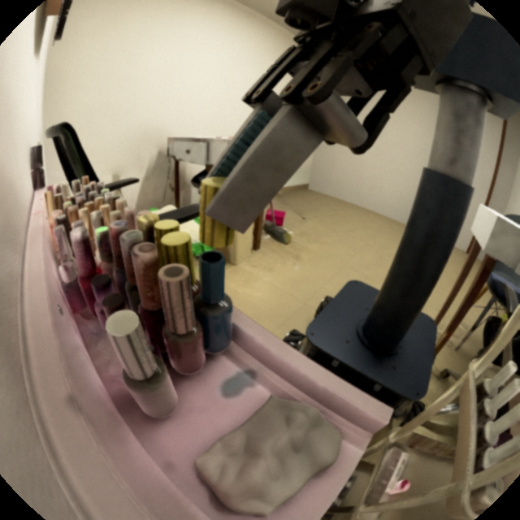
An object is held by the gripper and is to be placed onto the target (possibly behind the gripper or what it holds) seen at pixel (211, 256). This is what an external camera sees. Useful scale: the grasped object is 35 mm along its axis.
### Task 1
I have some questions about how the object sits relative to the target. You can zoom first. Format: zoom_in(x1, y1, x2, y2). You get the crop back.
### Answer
zoom_in(150, 150, 280, 280)
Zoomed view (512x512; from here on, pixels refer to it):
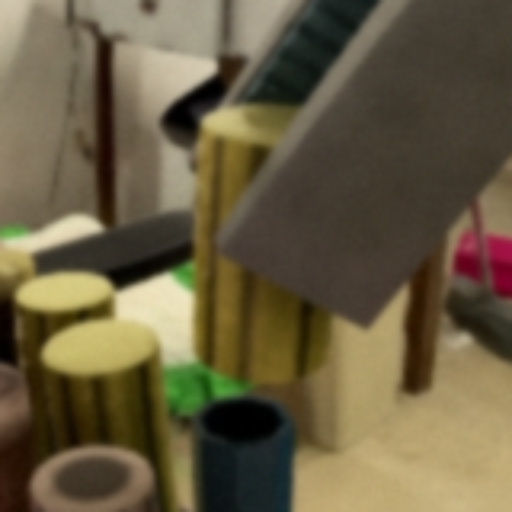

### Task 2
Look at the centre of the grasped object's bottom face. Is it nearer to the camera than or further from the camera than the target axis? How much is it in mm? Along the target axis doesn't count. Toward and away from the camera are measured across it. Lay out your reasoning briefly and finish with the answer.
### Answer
Lower end at [262, 348], target at [242, 419]
Gap along the axis ≈ 11.4 mm
Pushed straight on, it lands at [261, 413]
Its miss has a component of 6.3 px further from the camera
Scale that way ≈ 3.27 px/mm
Offset = 6.3 / 3.27 = 1.9 mm
Answer: 1.9 mm further

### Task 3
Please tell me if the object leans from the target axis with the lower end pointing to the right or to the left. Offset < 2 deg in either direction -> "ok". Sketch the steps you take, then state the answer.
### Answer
Lower end at [262, 348]
30 mm back along its center line: [273, 157]
If it were straight, that would be at [269, 153]
The difference has a component of 4.5 px to the right
At about 7.3 px/mm, that's 4.5 / 7.3 = 0.6 mm
Its back end leans asin(0.6 / 30) = 1° that way, so its lower end points to the left
Answer: ok

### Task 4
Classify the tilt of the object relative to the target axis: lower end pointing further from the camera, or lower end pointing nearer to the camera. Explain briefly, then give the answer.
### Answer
If it were straight, the object would be seen about 64° from end-on
It's seen about 60° from end-on
Its back end leans 64 - 60 = 4° nearer to the camera, so its lower end points further from the camera
Answer: Further
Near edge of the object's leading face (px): [262, 385]
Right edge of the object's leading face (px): [331, 350]
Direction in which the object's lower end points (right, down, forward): [-0.14, 0.82, 0.56]
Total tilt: 4 deg
